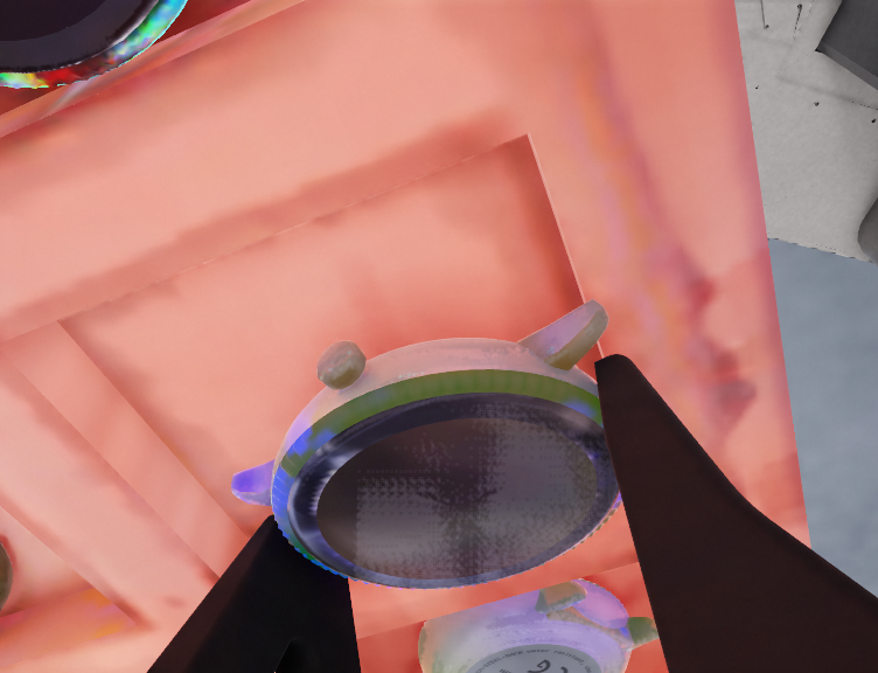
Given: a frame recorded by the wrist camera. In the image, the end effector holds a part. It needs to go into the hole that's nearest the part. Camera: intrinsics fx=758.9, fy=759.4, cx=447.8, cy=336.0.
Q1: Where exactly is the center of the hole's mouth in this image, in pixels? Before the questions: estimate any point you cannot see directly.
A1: (351, 414)

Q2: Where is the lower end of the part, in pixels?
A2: (447, 433)

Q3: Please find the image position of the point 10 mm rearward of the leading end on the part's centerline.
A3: (457, 500)

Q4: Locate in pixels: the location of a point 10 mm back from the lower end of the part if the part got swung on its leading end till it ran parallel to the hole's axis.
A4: (452, 494)

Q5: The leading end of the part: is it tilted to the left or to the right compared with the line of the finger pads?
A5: Left

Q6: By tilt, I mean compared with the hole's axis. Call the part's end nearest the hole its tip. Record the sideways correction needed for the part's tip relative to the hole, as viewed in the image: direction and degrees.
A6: Right, 4°

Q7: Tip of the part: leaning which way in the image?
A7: Left

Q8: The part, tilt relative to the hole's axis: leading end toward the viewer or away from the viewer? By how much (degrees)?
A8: 7 degrees toward

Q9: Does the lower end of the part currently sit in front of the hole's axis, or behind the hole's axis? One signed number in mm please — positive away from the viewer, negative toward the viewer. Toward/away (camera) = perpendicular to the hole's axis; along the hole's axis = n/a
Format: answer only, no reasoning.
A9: -1.7

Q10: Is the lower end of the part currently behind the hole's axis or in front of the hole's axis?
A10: In front
